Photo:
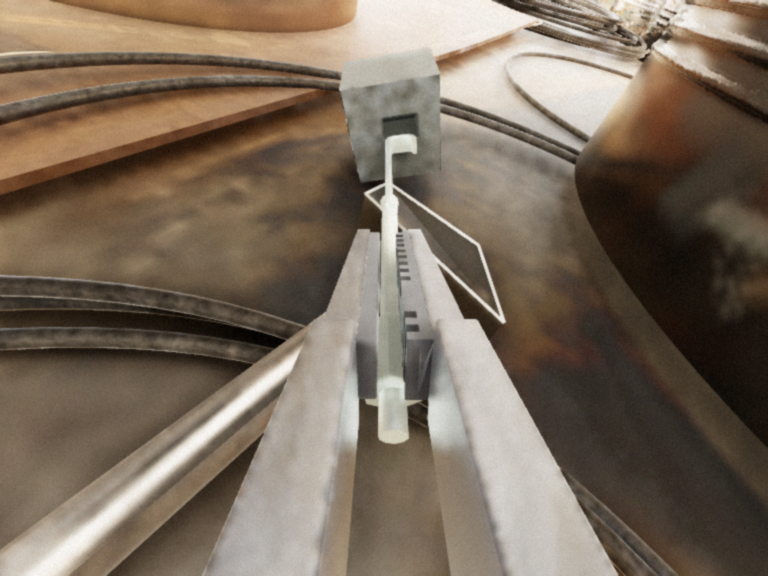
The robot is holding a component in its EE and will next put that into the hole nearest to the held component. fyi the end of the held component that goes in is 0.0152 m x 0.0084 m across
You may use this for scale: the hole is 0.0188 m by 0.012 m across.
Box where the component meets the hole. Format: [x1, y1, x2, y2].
[330, 90, 470, 230]
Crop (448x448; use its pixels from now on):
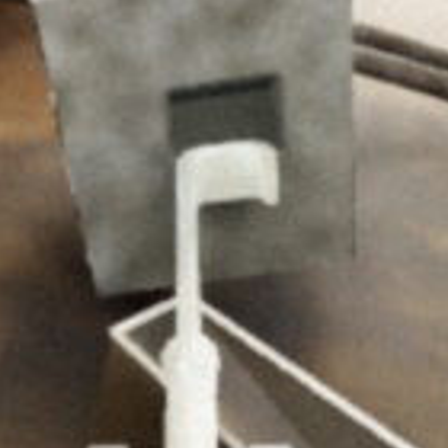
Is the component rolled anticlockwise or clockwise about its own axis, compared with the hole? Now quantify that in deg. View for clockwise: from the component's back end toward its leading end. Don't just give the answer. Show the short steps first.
Across its leading end, its midline runs from [188, 174] to [264, 164]
Matched to the hole, that would run from [188, 175] to [264, 164]
So it's rolled about 1° clockwise
=> 1° clockwise
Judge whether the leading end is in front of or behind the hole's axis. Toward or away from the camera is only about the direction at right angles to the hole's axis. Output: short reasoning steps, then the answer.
Leading end at [226, 169], hole at [224, 120]
Gap along the axis ≈ 2.7 mm
Pushed straight in, it lands at [225, 161]
Its miss has a component of 40.9 px away from the viewer
Scale that way ≈ 6.28 px/mm
Offset = 40.9 / 6.28 = 6.5 mm
=> Behind
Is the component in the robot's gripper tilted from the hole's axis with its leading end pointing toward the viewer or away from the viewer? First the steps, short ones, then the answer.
If it were straight, the component would be seen about 26° from end-on
It's seen about 18° from end-on
Its back end leans 26 - 18 = 8° toward the viewer, so its leading end points away from the viewer
=> Away
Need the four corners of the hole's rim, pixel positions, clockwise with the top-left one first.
[159, 90], [281, 71], [286, 149], [170, 166]
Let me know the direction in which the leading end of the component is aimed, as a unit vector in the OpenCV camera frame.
[0.00, -0.66, 0.75]
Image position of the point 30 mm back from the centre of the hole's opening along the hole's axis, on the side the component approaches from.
[235, 218]
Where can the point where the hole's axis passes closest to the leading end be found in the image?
[225, 128]
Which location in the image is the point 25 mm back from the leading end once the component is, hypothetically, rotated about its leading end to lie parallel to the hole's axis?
[235, 252]
